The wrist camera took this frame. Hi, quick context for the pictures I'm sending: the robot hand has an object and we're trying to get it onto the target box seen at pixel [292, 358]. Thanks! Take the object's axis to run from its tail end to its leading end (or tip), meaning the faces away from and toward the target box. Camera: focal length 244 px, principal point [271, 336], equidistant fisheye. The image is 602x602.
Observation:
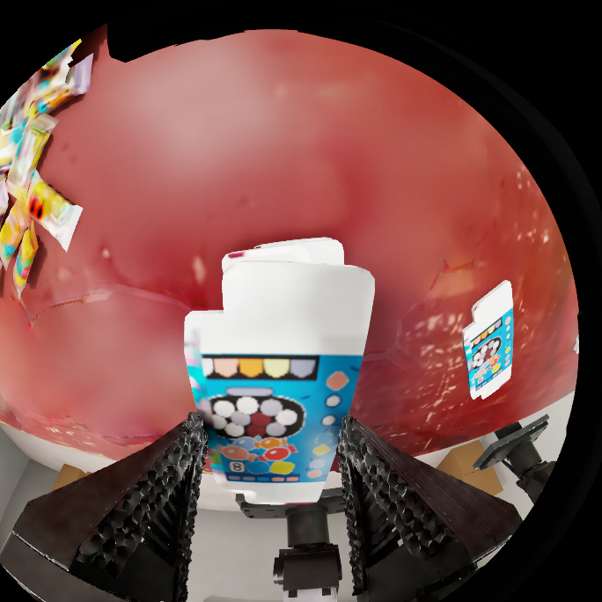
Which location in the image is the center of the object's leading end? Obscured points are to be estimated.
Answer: [271, 430]
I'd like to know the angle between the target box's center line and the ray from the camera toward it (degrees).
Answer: 38°
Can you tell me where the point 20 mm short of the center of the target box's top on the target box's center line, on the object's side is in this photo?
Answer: [295, 380]
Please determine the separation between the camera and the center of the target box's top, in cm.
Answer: 14.9 cm
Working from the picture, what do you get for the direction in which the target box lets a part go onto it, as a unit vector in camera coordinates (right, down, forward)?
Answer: [0.01, -0.54, 0.84]
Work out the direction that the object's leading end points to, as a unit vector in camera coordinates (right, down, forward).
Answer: [0.01, -0.43, 0.90]
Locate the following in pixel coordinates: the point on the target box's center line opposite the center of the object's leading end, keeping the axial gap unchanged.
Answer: [299, 437]
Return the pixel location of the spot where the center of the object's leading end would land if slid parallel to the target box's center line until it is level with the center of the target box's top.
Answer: [272, 351]
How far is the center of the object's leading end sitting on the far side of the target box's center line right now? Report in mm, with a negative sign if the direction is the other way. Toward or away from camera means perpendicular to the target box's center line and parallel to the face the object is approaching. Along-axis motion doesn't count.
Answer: -6.4
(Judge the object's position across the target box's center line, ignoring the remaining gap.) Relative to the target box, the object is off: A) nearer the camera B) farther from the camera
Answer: A
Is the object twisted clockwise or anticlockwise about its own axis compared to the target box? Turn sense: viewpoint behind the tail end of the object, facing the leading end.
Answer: clockwise
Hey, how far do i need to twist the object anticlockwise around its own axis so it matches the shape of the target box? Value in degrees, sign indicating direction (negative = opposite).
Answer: 9
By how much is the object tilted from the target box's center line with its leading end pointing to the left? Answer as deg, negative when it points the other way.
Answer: 1
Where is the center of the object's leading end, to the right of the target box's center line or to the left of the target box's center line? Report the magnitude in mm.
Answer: left, 12.0 mm
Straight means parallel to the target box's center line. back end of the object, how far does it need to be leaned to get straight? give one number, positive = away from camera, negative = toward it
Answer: +7°
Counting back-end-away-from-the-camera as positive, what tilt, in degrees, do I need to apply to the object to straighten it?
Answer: 7 degrees
